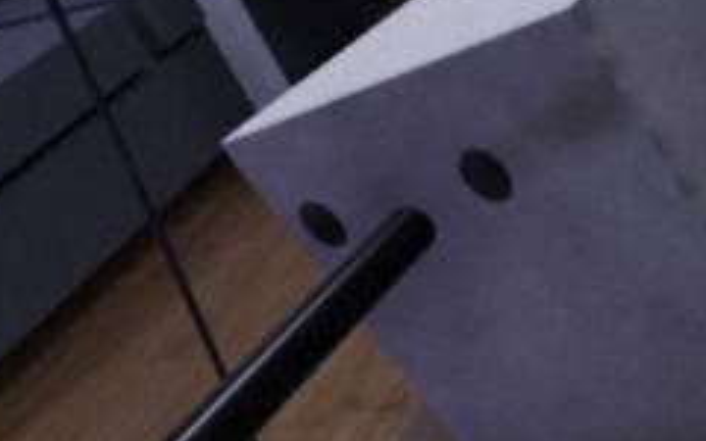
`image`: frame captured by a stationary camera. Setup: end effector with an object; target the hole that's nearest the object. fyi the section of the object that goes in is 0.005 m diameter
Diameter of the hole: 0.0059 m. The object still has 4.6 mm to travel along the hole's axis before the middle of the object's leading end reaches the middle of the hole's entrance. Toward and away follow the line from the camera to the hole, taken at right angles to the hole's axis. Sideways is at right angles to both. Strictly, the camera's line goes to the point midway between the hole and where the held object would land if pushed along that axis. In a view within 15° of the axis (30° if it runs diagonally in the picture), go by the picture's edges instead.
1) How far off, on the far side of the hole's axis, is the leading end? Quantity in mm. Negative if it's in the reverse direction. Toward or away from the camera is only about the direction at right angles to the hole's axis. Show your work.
Leading end at (420, 219), hole at (485, 175)
Gap along the axis ≈ 4.6 mm
Pushed straight in, it lands at (448, 193)
Its miss has a component of 38.1 px farther from the camera
Scale that way ≈ 6.54 px/mm
Offset = 38.1 / 6.54 = 5.8 mm
Answer: 5.8
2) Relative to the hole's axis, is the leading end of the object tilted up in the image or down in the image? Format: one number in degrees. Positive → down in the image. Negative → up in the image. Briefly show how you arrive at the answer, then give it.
Leading end at (420, 219)
20 mm back along its center line: (277, 367)
If it were straight, that would be at (276, 355)
The difference has a component of 10.4 px down in the image
At about 12.54 px/mm, that's 10.4 / 12.54 = 0.8 mm
Its tail end leans asin(0.8 / 20) = 2° that way, so its leading end points up in the image
Answer: -2
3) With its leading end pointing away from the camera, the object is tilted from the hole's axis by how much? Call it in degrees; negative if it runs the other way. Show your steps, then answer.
If it were straight, the object would be seen about 54° from end-on
It's seen about 59° from end-on
Its tail end leans 59 - 54 = 5° farther from the camera, so its leading end points closer to the camera
Answer: -5
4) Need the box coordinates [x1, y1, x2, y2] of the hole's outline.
[458, 148, 512, 202]
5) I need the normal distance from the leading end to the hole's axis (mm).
5.9
